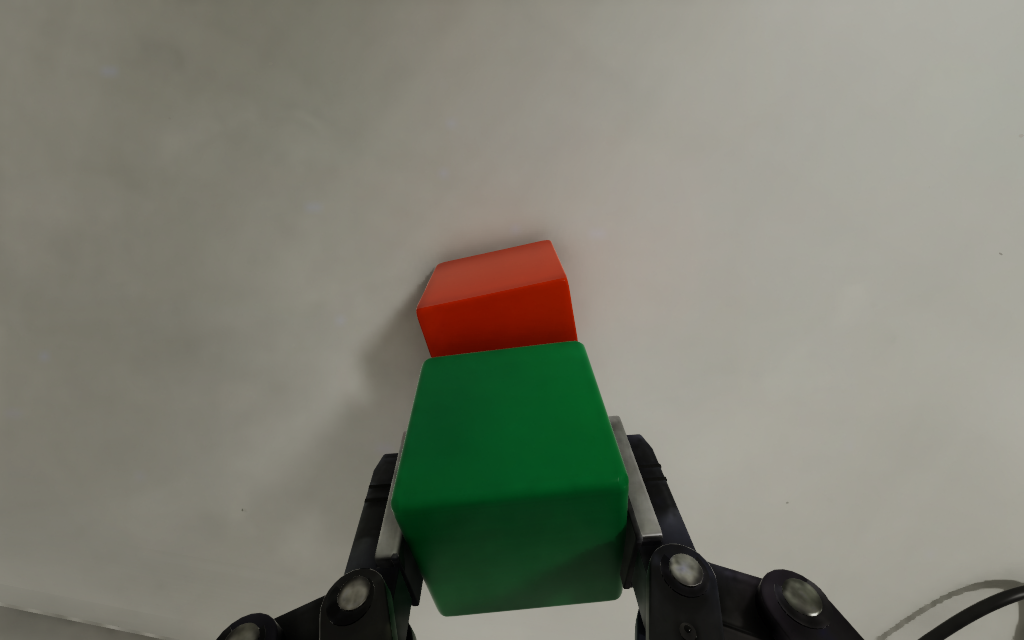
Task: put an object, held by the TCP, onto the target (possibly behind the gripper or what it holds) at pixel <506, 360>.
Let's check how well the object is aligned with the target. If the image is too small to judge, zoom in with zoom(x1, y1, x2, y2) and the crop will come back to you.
zoom(340, 180, 800, 640)
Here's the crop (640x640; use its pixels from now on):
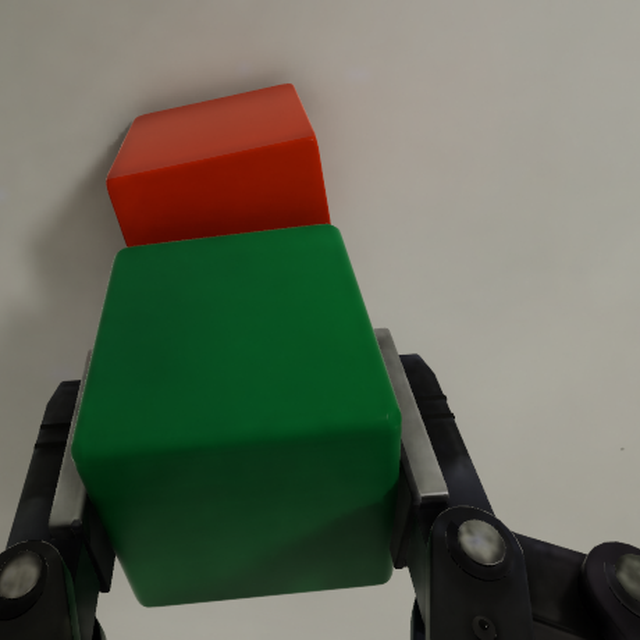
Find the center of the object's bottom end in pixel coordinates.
(238, 315)
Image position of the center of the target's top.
(232, 250)
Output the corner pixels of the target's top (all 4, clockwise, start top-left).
(102, 180), (318, 135), (346, 312), (160, 347)
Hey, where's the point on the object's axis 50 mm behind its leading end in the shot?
(249, 529)
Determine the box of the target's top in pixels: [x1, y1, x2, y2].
[102, 135, 346, 347]
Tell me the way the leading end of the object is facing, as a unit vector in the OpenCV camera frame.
[-0.04, -0.53, 0.85]
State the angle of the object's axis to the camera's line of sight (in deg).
44°
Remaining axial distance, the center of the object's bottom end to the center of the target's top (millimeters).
6.4 mm
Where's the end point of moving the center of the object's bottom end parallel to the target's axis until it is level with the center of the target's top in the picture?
(238, 299)
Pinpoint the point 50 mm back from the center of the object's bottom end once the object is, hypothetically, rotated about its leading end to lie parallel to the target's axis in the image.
(245, 509)
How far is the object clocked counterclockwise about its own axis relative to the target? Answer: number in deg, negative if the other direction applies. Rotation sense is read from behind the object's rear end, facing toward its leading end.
-5
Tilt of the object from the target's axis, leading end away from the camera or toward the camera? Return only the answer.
Toward
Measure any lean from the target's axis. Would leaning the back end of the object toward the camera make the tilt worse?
No
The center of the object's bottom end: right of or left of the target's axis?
Right
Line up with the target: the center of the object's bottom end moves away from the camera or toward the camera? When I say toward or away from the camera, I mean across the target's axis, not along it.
Toward
